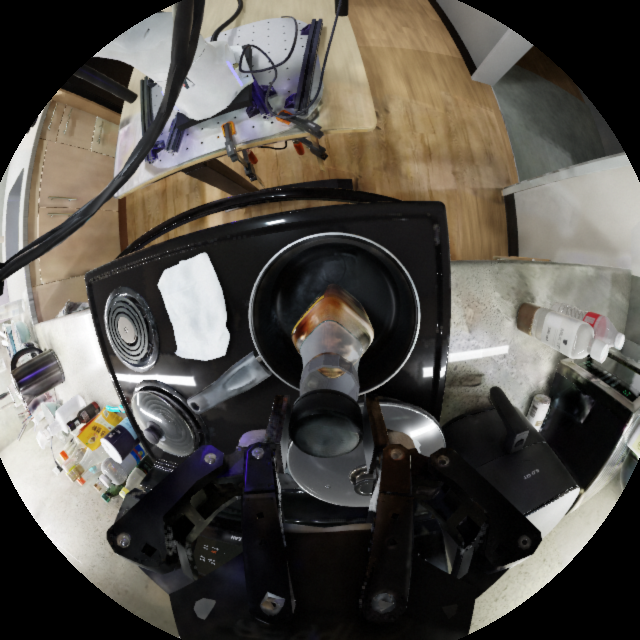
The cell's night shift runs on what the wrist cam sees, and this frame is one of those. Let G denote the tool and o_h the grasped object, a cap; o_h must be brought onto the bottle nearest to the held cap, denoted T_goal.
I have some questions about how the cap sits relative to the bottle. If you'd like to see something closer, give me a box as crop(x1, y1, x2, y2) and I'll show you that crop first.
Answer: crop(270, 340, 390, 460)
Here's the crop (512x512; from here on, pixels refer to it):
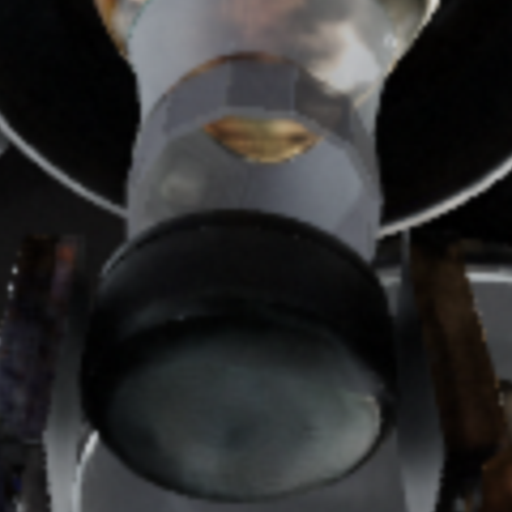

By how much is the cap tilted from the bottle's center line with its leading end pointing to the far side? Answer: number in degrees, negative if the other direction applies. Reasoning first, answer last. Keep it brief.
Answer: If it were straight, the cap would be seen about 38° from end-on
It's seen about 42° from end-on
Its back end leans 42 - 38 = 4° to the far side, so its leading end points to the near side
Answer: -4

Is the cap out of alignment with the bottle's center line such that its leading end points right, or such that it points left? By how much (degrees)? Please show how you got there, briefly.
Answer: Leading end at (244, 315)
10 mm back along its center line: (242, 366)
If it were straight, that would be at (240, 361)
The difference has a component of 2.5 px right
At about 7.9 px/mm, that's 2.5 / 7.9 = 0.3 mm
Its back end leans asin(0.3 / 10) = 2° that way, so its leading end points left
Answer: 2 deg left

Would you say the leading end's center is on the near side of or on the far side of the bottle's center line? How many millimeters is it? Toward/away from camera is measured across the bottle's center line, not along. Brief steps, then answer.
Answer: Leading end at (244, 315), bottle at (252, 220)
Gap along the axis ≈ 4.7 mm
Pushed straight on, it lands at (246, 294)
Its miss has a component of 74.4 px to the far side
Scale that way ≈ 5.97 px/mm
Offset = 74.4 / 5.97 = 12.5 mm
Answer: 12.5 mm to the far side

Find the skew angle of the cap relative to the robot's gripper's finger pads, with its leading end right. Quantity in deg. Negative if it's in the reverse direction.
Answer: 2

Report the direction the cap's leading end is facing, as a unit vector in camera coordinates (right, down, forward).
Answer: [0.05, -0.34, 0.94]

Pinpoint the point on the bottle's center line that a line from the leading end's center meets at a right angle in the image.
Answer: (250, 239)
